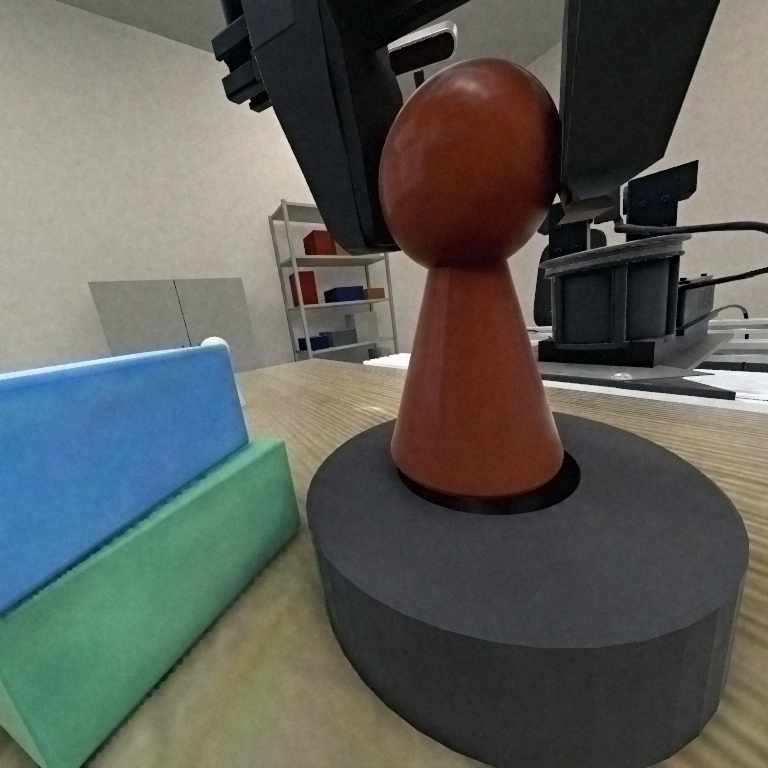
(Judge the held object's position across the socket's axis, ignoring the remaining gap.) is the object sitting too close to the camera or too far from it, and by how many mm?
too close to the camera, 1.1 mm
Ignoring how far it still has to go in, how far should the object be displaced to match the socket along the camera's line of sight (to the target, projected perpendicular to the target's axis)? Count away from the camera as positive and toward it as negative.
+1.1 mm
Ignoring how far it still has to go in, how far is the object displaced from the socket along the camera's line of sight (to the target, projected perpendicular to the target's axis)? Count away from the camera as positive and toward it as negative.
-1.1 mm
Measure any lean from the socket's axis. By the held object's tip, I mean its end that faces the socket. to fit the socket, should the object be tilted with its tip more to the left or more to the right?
right
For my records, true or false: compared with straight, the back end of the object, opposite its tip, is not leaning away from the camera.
True
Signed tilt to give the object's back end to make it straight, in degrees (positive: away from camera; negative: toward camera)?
+6°
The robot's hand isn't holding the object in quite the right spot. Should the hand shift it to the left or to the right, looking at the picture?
It should shift it to the right.
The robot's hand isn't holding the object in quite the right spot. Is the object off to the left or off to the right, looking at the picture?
It's off to the left.
